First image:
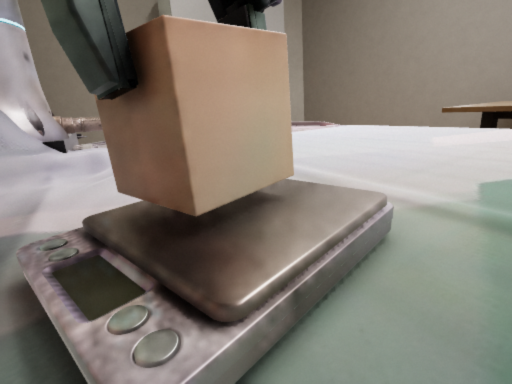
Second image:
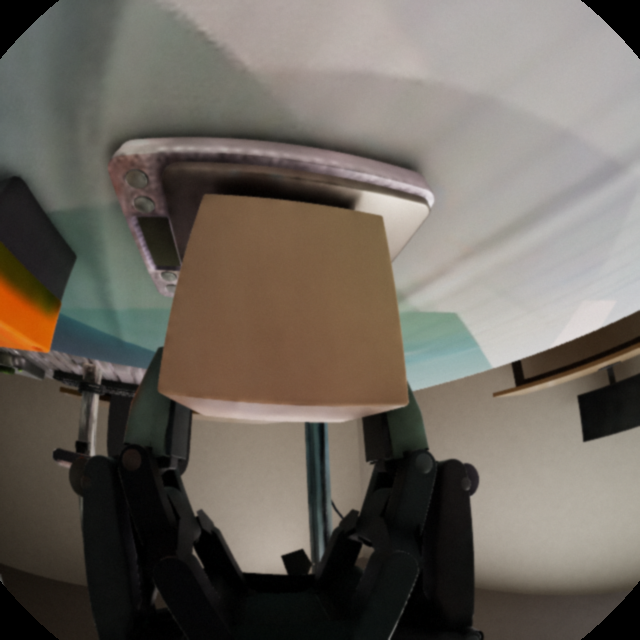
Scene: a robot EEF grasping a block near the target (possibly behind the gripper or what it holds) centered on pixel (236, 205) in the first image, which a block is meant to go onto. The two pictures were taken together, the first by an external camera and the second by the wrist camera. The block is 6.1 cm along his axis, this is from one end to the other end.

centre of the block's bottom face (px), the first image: (207, 184)
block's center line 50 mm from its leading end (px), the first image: (190, 70)
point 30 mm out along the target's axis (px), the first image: (229, 137)
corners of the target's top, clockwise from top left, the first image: (75, 218), (239, 171), (392, 192), (226, 314)
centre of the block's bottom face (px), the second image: (285, 255)
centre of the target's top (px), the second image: (284, 263)
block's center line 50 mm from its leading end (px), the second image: (279, 382)
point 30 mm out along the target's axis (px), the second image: (283, 323)
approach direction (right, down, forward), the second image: [-0.04, -0.92, 0.40]
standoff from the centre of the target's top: 8.2 mm
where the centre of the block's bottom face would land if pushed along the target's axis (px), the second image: (285, 239)
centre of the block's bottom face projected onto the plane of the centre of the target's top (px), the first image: (208, 200)
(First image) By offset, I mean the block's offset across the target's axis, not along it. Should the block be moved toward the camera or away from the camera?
toward the camera
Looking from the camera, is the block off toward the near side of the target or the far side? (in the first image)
Far side
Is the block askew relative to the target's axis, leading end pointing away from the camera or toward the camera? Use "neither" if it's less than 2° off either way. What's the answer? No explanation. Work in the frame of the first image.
neither
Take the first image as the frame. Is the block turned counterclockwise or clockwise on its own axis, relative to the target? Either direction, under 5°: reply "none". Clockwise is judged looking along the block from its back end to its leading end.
none
